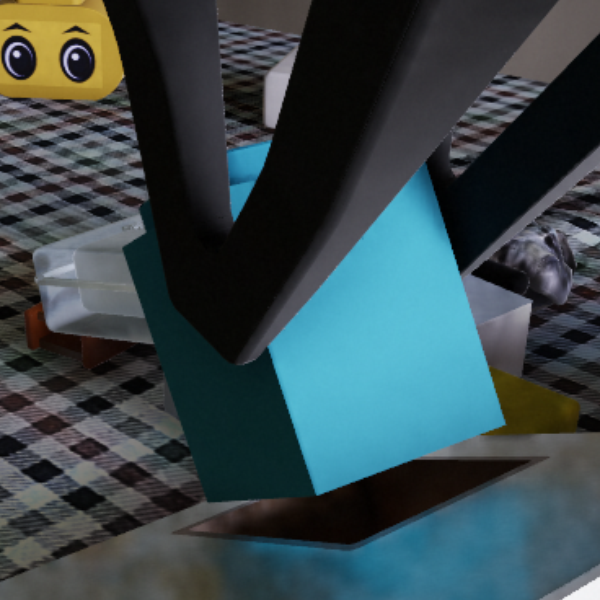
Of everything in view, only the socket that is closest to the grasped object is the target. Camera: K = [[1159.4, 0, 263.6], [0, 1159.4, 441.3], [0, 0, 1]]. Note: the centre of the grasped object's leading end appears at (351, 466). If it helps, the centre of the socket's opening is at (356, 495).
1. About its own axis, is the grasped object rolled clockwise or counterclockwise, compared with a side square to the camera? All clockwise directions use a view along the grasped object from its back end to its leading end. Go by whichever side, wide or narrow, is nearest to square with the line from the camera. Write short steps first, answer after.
Across its leading end, its midline runs from (255, 503) to (439, 433)
Square to the camera, that would run from (241, 499) to (463, 433)
So it's rolled about 32° counterclockwise
=> counterclockwise

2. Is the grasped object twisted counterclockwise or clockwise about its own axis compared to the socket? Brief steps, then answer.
Across its leading end, its midline runs from (255, 503) to (439, 433)
Matched to the socket, that would run from (264, 502) to (428, 434)
So it's rolled about 8° clockwise
=> clockwise

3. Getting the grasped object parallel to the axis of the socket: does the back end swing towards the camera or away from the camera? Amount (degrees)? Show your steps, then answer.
If it were straight, the grasped object would be seen about 79° from end-on
It's seen about 83° from end-on
Its back end leans 83 - 79 = 4° away from the camera, so its leading end points towards the camera
=> towards, 4°

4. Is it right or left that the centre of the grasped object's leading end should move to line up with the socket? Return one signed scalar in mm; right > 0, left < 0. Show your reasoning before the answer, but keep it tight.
Leading end at (351, 466), socket at (356, 495)
Gap along the axis ≈ 4.2 mm
Pushed straight in, it lands at (357, 495)
Its miss has a component of 1.2 px right
Scale that way ≈ 7.17 px/mm
Offset = 1.2 / 7.17 = 0.2 mm
=> -0.2

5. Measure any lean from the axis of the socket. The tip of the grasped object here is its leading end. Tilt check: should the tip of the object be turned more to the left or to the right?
left

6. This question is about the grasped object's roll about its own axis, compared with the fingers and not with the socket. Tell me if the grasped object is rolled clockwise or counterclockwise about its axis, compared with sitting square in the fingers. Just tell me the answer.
clockwise

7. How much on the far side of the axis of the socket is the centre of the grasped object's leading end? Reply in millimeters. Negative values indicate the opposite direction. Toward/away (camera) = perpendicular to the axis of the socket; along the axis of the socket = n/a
0.2
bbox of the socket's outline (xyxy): [183, 459, 536, 544]
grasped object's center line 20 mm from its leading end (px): (309, 328)
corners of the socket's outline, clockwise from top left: (183, 531), (359, 459), (536, 459), (352, 544)
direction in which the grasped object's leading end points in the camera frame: [0.29, 0.95, 0.07]
